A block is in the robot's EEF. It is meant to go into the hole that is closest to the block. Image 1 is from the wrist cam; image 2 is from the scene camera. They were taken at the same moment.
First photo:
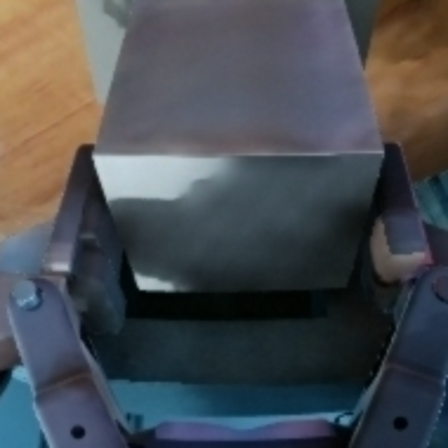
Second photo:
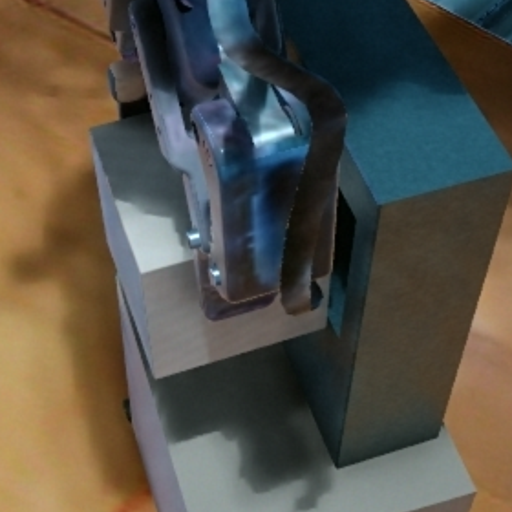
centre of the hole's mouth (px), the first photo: (218, 228)
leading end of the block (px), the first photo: (242, 208)
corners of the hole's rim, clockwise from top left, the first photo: (132, 152), (309, 151), (327, 317), (108, 317)
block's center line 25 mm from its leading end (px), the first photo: (240, 156)
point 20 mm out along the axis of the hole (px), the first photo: (214, 191)
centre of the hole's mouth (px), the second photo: (309, 208)
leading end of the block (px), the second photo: (296, 206)
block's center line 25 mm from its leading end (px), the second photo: (223, 226)
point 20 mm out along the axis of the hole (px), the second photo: (250, 224)
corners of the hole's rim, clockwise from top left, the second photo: (280, 74), (356, 220), (338, 339), (273, 199)
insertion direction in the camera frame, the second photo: [0.95, -0.24, 0.21]
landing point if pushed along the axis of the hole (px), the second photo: (300, 205)
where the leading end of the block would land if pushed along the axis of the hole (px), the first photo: (242, 210)

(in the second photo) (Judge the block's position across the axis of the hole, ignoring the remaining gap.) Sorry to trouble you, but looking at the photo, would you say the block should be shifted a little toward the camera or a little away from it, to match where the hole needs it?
toward

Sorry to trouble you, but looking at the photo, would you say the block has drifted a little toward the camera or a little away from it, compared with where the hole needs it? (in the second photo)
away

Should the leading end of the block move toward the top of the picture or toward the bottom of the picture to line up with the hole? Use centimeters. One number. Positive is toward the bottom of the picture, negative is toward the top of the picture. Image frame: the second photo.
+0.19

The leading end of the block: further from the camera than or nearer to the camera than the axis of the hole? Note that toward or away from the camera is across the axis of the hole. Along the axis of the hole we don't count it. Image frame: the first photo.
further

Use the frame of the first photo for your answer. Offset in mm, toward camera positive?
-6.3 mm

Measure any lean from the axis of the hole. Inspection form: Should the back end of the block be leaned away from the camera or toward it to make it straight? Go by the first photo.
The back end should be leaned 2° toward the camera.

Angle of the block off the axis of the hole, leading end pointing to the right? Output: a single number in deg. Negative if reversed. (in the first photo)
0
